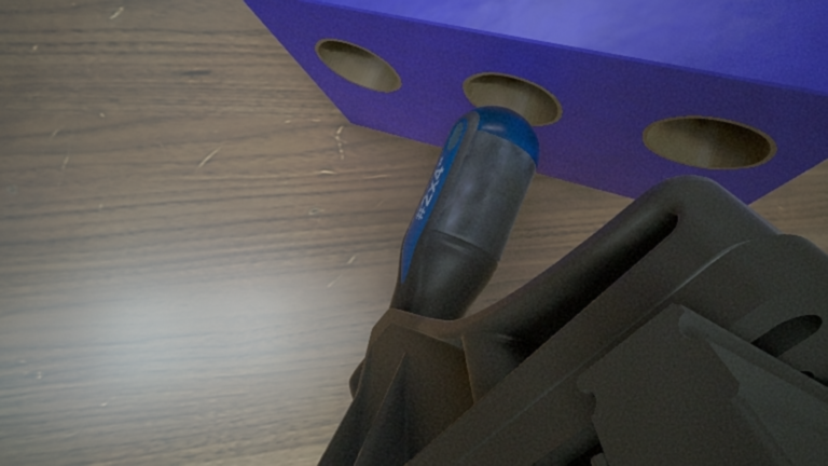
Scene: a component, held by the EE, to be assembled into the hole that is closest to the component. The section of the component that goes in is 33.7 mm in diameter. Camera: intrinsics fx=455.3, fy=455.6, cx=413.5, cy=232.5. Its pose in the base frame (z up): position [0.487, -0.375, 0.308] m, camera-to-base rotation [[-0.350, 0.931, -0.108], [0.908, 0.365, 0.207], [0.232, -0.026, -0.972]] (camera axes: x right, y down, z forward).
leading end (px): [506, 115]
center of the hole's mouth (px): [511, 101]
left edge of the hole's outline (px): [466, 87]
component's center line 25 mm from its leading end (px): [481, 176]
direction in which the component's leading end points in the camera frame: [0.39, -0.91, 0.16]
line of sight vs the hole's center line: 65°
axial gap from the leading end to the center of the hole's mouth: 0.0066 m
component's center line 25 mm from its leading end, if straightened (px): [484, 178]
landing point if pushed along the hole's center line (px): [512, 99]
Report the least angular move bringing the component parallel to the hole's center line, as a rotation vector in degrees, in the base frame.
[0, 2, 3]
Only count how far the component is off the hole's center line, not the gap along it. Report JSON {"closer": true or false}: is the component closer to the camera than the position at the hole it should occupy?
{"closer": true}
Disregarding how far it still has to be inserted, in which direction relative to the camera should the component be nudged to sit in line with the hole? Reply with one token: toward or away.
away
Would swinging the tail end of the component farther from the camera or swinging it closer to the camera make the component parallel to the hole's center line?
farther
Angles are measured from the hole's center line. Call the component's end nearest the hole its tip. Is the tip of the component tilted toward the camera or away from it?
away
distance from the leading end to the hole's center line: 0.0019 m
